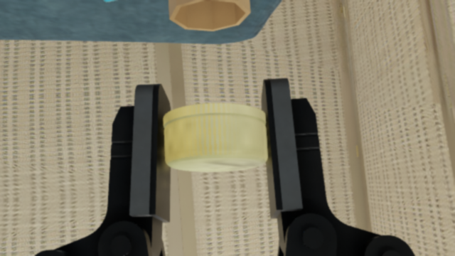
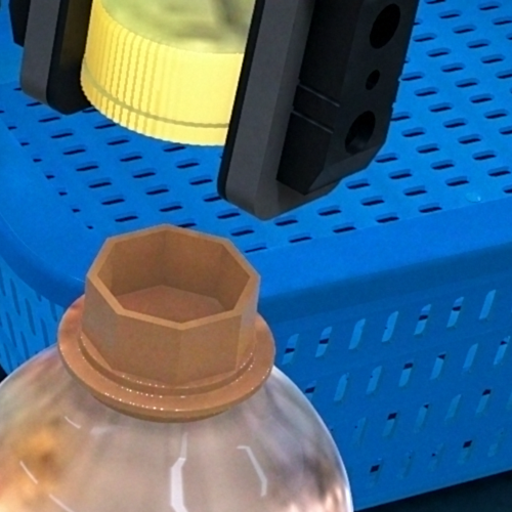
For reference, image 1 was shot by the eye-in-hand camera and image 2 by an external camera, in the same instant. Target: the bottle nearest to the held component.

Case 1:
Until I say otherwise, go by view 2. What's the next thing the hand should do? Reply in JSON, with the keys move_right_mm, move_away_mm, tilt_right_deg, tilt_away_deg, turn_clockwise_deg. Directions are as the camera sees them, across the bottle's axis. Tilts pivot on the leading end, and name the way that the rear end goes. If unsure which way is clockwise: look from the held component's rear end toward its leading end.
{"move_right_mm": 0.2, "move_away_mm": -0.1, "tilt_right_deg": -2, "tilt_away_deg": -5, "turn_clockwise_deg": 0}
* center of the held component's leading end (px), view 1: (214, 117)
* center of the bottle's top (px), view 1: (209, 16)
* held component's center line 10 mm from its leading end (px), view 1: (215, 150)
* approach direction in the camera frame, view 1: [-0.06, -0.99, 0.15]
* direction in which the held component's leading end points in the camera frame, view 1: [-0.03, -0.97, 0.24]
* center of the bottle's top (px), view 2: (173, 275)
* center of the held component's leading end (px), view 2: (189, 90)
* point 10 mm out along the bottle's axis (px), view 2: (179, 219)
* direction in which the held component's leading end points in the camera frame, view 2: [-0.10, 0.83, 0.55]
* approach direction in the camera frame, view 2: [-0.06, 0.78, 0.62]
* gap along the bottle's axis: 32 mm
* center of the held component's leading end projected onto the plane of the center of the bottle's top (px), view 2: (172, 274)
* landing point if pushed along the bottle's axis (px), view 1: (209, 16)
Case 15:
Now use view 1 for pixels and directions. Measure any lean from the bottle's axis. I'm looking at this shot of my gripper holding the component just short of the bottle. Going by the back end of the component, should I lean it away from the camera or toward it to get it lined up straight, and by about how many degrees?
Away from the camera, 5°
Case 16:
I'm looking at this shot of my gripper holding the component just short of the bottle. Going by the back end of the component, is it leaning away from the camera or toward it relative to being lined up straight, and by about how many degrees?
Toward the camera, 5°
